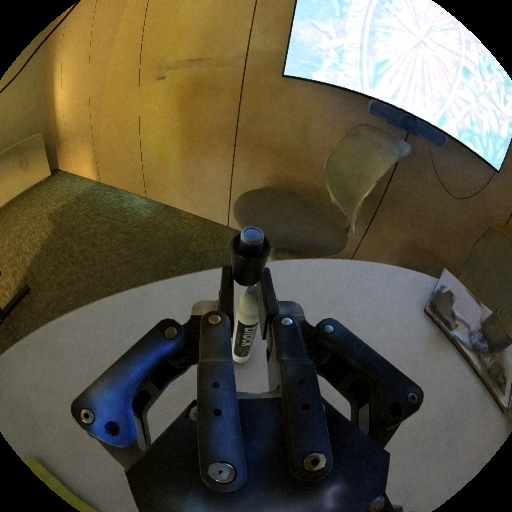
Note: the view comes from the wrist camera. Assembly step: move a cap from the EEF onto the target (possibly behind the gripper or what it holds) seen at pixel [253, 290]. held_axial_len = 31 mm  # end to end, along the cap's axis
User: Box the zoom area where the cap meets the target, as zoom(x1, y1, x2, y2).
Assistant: zoom(200, 240, 300, 340)
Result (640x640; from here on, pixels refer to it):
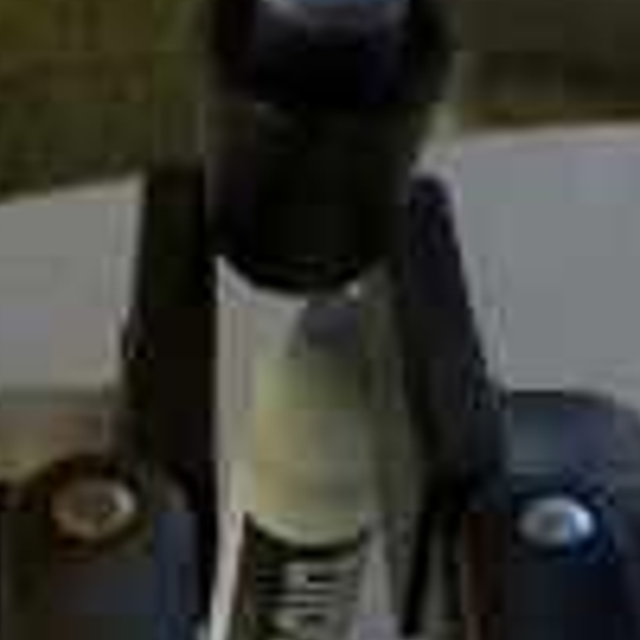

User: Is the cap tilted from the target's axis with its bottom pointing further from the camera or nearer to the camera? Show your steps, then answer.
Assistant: Bottom at (298, 225)
20 mm back along its center line: (322, 63)
If it were straight, that would be at (326, 45)
The difference has a component of 17.4 px nearer to the camera
At about 8.78 px/mm, that's 17.4 / 8.78 = 2.0 mm
Its top leans asin(2.0 / 20) = 6° that way, so its bottom points further from the camera
Answer: Further

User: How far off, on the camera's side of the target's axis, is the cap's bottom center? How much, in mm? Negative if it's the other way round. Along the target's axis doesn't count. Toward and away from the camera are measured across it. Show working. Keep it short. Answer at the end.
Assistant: Bottom at (298, 225), target at (342, 322)
Gap along the axis ≈ 16.5 mm
Pushed straight on, it lands at (280, 342)
Its miss has a component of 30.3 px nearer to the camera
Scale that way ≈ 8.32 px/mm
Offset = 30.3 / 8.32 = 3.6 mm
Answer: 3.6

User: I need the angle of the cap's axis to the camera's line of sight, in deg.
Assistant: 37°

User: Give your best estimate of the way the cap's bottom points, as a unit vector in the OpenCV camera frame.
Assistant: [-0.12, 0.66, 0.74]

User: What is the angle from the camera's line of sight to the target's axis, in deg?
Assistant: 39°

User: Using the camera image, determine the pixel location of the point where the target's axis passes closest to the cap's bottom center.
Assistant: (366, 205)
